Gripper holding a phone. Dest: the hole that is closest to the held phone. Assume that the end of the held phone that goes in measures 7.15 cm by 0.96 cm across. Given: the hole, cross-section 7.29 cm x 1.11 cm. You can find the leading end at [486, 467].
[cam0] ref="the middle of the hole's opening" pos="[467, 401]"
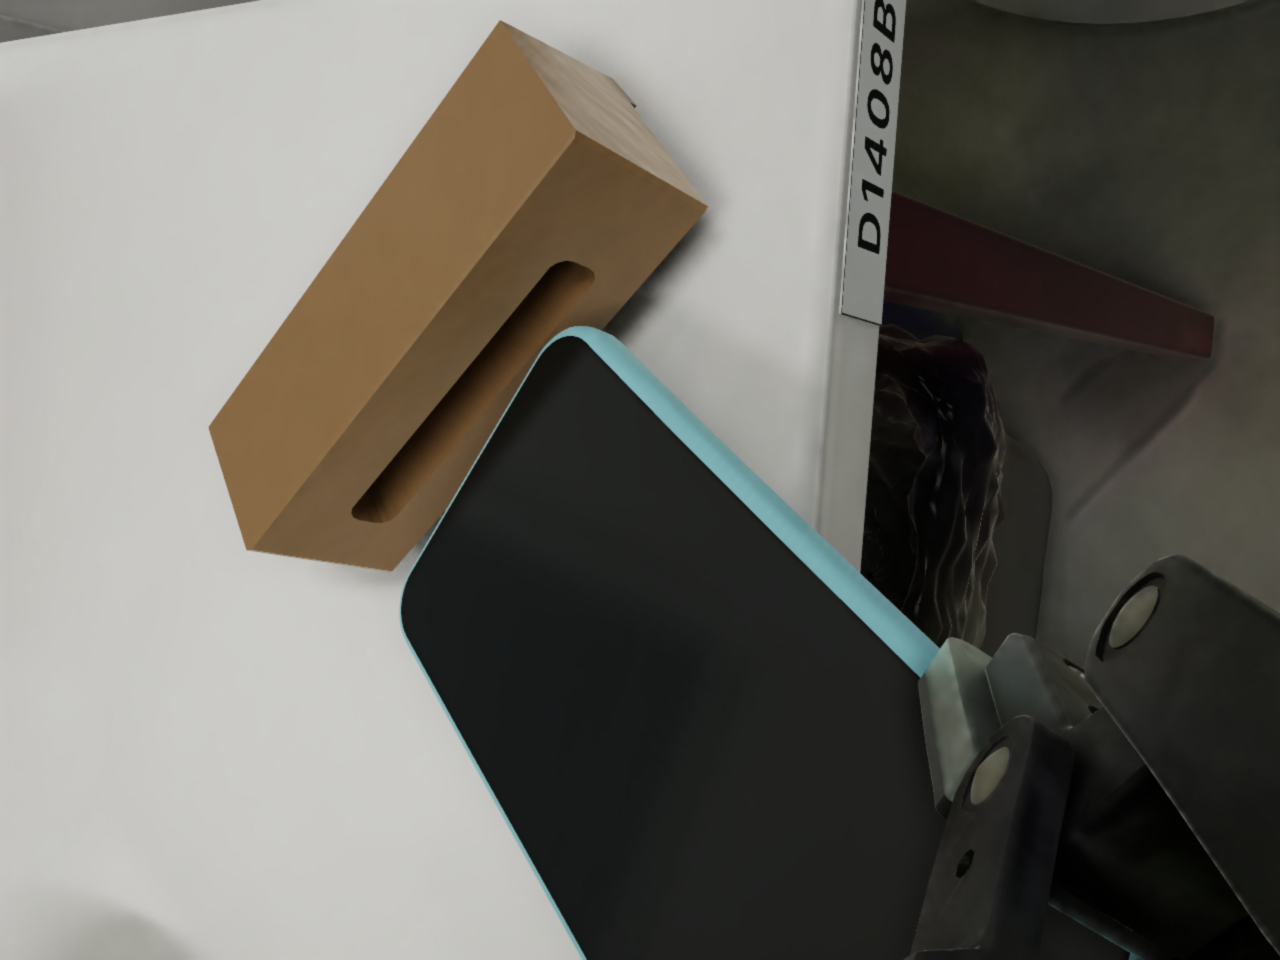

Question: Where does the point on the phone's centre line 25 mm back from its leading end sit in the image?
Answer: [542, 542]

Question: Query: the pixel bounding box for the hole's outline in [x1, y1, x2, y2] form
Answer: [357, 262, 588, 521]

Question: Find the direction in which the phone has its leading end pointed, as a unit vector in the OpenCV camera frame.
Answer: [-0.49, -0.54, 0.69]

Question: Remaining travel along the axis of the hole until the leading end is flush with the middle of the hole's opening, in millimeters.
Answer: 14.8 mm

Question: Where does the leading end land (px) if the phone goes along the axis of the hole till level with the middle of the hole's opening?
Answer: [460, 414]

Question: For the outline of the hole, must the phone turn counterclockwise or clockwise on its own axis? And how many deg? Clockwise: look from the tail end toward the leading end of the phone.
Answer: clockwise, 0.8 deg

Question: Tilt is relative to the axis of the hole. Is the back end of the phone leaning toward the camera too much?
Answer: Yes

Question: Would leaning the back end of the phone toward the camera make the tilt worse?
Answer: Yes

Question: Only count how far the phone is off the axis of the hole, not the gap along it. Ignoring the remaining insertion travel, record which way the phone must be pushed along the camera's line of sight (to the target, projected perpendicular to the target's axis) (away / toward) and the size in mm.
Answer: Toward, 2.7 mm

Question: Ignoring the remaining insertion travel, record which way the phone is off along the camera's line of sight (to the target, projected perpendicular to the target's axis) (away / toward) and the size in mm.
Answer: Away, 2.7 mm

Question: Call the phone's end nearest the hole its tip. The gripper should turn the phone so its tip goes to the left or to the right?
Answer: So the tip goes to the right.
